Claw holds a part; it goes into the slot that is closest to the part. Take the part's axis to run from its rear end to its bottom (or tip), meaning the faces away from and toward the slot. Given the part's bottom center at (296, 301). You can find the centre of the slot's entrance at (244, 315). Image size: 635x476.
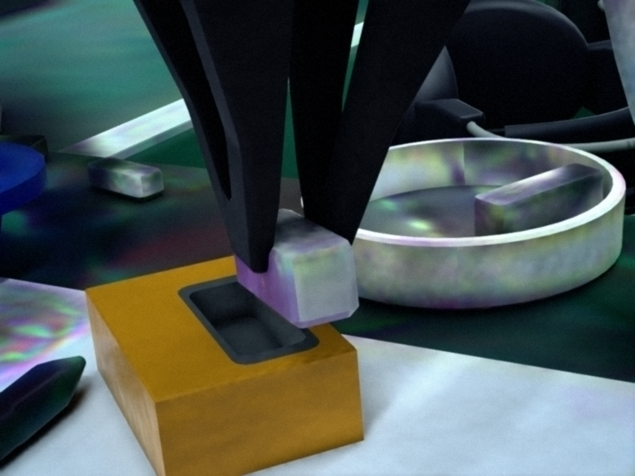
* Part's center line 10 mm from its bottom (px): (290, 255)
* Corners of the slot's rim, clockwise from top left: (185, 293), (249, 278), (310, 339), (239, 358)
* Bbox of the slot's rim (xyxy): [185, 278, 310, 358]
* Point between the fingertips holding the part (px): (289, 257)
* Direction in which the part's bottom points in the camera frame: [0.12, 0.96, 0.26]
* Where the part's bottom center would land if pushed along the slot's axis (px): (299, 337)
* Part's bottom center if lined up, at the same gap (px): (240, 281)
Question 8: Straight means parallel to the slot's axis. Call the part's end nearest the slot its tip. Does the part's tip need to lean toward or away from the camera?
It needs to lean away from the camera.
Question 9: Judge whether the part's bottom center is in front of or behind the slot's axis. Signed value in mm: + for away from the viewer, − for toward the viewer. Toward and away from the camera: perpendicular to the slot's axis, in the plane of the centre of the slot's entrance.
-14.1
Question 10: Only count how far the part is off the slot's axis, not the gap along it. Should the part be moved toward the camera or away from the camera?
away from the camera
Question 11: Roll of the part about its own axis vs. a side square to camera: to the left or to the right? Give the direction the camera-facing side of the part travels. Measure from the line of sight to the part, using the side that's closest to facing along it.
Right
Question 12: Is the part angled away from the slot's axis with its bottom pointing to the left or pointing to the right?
Right
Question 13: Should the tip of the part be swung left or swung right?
It should be swung left.
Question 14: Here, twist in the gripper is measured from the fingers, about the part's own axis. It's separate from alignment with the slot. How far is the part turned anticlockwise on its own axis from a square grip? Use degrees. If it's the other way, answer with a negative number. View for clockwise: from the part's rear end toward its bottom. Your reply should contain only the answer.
-1
